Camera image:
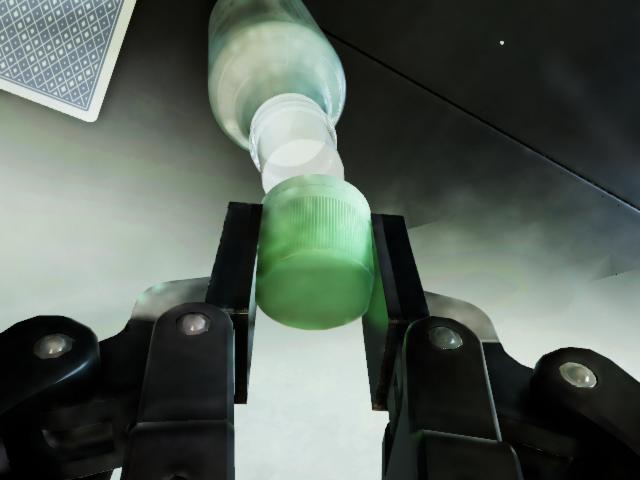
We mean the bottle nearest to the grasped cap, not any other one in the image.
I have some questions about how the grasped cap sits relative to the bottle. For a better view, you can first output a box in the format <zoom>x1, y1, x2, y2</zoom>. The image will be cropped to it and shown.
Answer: <zoom>220, 100, 460, 340</zoom>
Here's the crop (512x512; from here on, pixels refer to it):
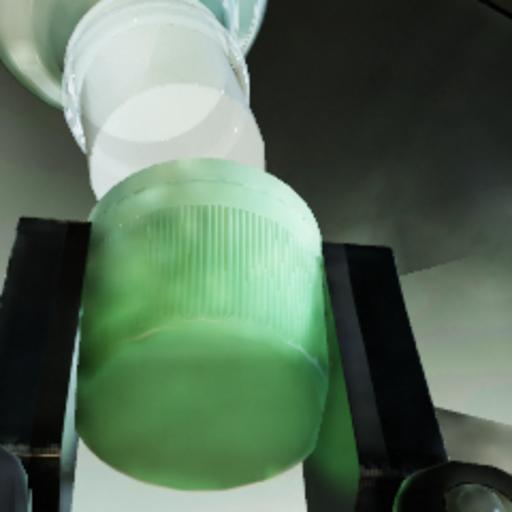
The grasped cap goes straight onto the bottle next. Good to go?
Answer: Not yet. Tilt the grasped cap's back end 11.1° right and 10.3° towards the camera, pivoting on its leading end. Then push it straight on.
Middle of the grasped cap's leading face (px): [201, 250]
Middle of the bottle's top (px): [177, 166]
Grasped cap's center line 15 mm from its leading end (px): [200, 355]
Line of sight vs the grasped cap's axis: 42.2°
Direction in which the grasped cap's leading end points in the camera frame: [0.00, -0.70, 0.72]
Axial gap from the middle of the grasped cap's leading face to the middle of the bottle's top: 20.6 mm
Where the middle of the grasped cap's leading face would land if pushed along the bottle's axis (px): [177, 165]
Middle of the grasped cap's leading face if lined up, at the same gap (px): [202, 251]
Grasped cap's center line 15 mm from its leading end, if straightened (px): [224, 328]
